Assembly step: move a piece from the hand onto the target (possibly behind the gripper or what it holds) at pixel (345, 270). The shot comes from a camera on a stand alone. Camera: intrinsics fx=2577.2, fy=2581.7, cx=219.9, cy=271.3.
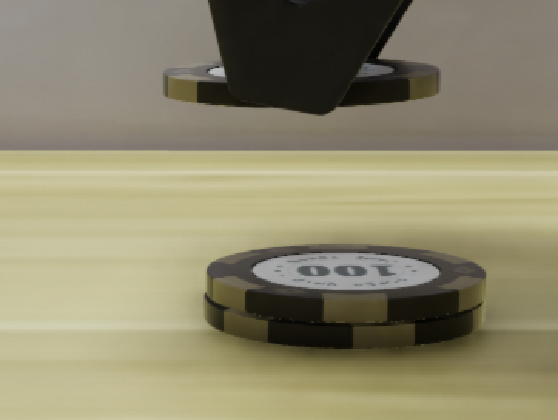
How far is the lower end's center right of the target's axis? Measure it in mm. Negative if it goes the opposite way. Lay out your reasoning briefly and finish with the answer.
Lower end at (301, 92), target at (345, 270)
Gap along the axis ≈ 24.3 mm
Pushed straight on, it lands at (299, 257)
Its miss has a component of 46.3 px left
Scale that way ≈ 6.9 px/mm
Offset = 46.3 / 6.9 = 6.7 mm
So: -6.7
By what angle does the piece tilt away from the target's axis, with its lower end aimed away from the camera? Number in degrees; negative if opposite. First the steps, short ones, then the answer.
If it were straight, the piece would be seen about 82° from end-on
It's seen about 84° from end-on
Its tail end leans 84 - 82 = 2° farther from the camera, so its lower end points closer to the camera
So: -2
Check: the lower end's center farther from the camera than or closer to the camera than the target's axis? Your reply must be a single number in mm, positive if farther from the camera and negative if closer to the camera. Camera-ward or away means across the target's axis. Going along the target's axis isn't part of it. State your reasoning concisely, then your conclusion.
Lower end at (301, 92), target at (345, 270)
Gap along the axis ≈ 24.3 mm
Pushed straight on, it lands at (299, 257)
Its miss has a component of 11.9 px farther from the camera
Scale that way ≈ 1.36 px/mm
Offset = 11.9 / 1.36 = 8.8 mm
So: 8.8
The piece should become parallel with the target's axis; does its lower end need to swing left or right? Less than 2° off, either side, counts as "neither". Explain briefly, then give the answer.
Lower end at (301, 92)
10 mm back along its center line: (300, 23)
If it were straight, that would be at (302, 23)
The difference has a component of 1.3 px left
At about 6.94 px/mm, that's 1.3 / 6.94 = 0.2 mm
Its tail end leans asin(0.2 / 10) = 1° that way, so its lower end points right
So: neither
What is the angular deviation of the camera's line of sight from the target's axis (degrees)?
79°
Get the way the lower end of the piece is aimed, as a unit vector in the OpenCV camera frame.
[0.01, 0.98, 0.17]
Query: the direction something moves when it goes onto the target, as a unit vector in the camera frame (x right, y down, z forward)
[0.00, 0.98, 0.20]
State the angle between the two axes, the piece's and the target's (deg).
2°
